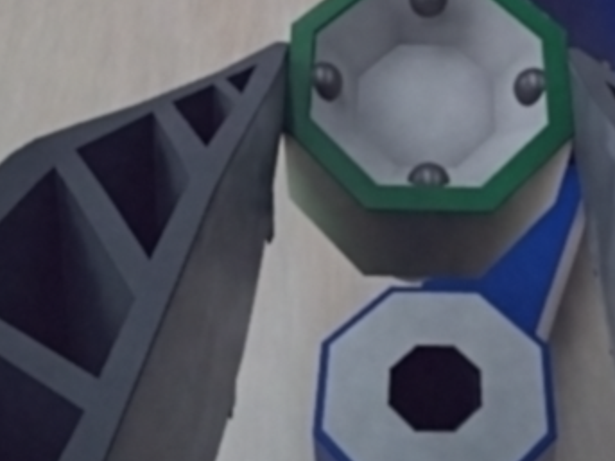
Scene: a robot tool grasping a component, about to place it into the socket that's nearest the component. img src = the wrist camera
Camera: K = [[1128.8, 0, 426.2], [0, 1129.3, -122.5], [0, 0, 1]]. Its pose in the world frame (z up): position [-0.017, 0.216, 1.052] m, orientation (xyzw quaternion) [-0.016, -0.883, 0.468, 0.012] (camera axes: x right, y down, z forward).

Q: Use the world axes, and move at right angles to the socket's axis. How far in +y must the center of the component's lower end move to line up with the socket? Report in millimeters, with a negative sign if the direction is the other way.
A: 0
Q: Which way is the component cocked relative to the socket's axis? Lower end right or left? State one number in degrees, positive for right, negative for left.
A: -2.6
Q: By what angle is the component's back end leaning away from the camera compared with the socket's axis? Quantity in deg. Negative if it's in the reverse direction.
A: -15.1
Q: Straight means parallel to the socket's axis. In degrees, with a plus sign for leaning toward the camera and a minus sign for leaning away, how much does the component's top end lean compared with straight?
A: +15.1°
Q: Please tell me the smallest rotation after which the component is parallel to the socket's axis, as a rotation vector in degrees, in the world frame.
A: [15, 2, 0]
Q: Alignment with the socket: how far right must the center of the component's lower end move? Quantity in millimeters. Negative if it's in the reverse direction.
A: 3
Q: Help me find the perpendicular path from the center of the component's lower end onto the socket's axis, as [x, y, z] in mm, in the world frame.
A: [-3.4, -0.1, 0.0]
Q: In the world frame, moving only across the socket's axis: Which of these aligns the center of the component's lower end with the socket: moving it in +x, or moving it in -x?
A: -x
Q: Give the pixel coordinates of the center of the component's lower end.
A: [412, 248]
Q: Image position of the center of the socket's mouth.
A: [434, 387]
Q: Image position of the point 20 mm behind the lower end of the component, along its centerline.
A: [418, 182]
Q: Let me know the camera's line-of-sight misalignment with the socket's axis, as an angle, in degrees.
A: 31.6
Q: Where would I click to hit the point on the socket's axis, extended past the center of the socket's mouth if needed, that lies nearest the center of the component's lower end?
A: [437, 246]
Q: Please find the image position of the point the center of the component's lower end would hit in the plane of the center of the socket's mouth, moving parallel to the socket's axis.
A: [412, 388]
